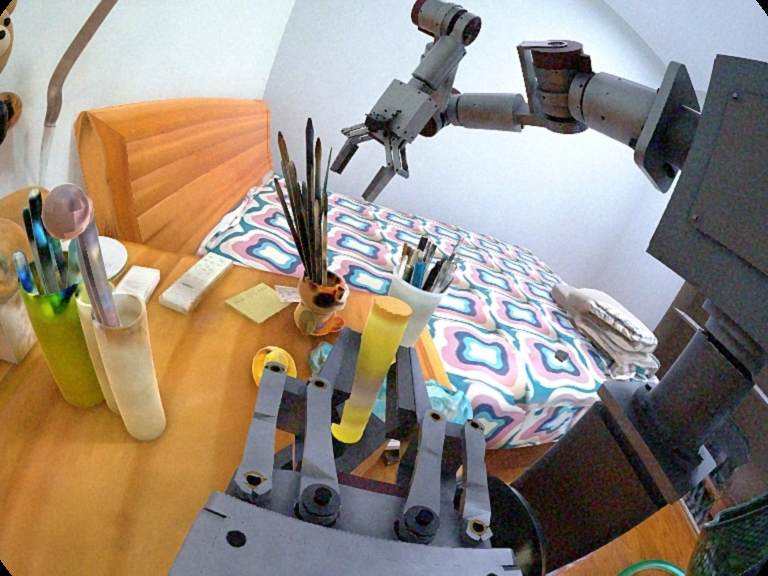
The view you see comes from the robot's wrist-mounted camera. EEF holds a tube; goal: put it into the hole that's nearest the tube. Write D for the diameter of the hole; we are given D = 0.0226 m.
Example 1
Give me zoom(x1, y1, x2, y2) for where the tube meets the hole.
zoom(270, 320, 450, 500)
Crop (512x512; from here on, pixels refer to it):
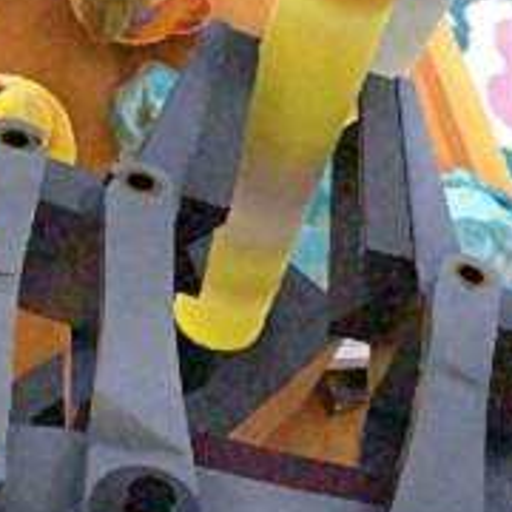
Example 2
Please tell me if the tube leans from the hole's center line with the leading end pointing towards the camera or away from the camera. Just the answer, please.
towards
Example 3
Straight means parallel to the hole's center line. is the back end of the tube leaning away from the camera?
yes
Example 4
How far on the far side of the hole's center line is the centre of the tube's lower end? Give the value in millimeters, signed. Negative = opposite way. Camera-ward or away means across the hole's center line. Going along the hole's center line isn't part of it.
4
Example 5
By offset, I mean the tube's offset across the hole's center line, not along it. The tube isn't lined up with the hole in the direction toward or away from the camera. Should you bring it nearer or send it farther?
Nearer
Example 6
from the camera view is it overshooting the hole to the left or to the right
to the right
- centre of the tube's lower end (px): [217, 317]
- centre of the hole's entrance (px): [173, 356]
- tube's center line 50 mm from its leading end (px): [273, 169]
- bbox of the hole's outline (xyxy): [130, 320, 216, 394]
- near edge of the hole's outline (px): [158, 389]
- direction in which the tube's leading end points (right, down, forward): [-0.31, 0.89, 0.34]
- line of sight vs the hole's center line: 33°
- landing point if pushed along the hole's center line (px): [200, 353]
